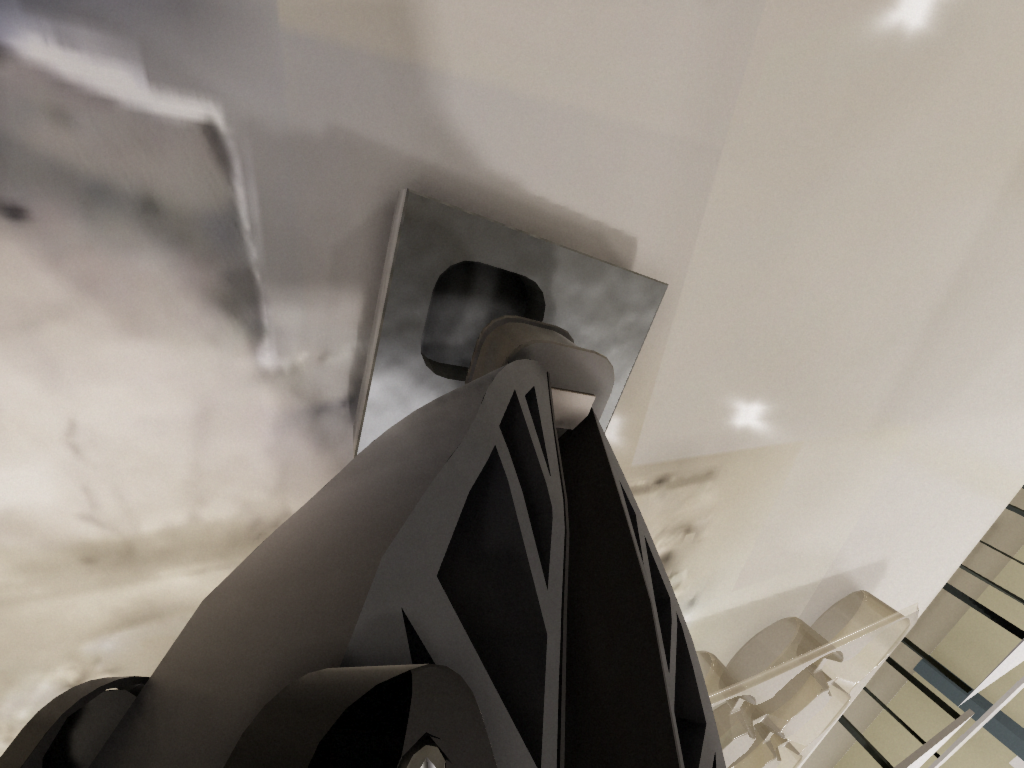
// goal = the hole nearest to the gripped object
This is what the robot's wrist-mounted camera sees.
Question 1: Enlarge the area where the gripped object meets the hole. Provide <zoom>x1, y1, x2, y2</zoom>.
<zoom>370, 210, 650, 490</zoom>
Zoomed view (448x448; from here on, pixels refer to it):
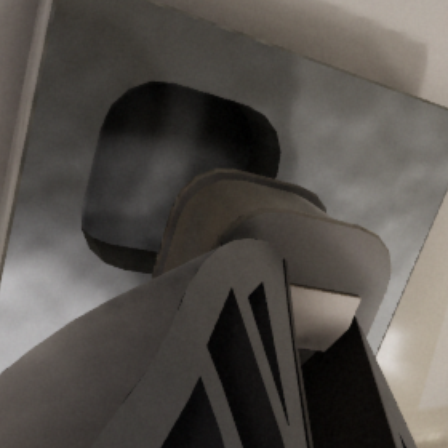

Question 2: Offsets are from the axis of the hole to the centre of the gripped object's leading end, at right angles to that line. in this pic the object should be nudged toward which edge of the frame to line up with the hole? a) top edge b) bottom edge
a

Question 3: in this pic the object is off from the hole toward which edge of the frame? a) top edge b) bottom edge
b

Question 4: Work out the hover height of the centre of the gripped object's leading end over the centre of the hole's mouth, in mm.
11.1 mm

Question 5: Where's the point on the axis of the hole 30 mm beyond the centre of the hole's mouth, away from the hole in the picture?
(257, 255)

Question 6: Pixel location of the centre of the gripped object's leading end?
(240, 256)

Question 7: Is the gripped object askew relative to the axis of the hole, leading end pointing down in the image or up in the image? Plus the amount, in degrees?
0°

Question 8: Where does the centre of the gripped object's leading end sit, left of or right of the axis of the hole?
right

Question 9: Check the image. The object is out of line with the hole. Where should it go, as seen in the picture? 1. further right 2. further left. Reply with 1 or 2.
2

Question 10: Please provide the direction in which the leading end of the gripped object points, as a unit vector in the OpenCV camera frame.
[-0.32, -0.41, 0.86]

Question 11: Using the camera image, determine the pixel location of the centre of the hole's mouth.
(184, 189)

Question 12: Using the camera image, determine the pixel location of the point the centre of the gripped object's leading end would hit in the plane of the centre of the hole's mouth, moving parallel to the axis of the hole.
(216, 233)

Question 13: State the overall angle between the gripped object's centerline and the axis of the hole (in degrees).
3°
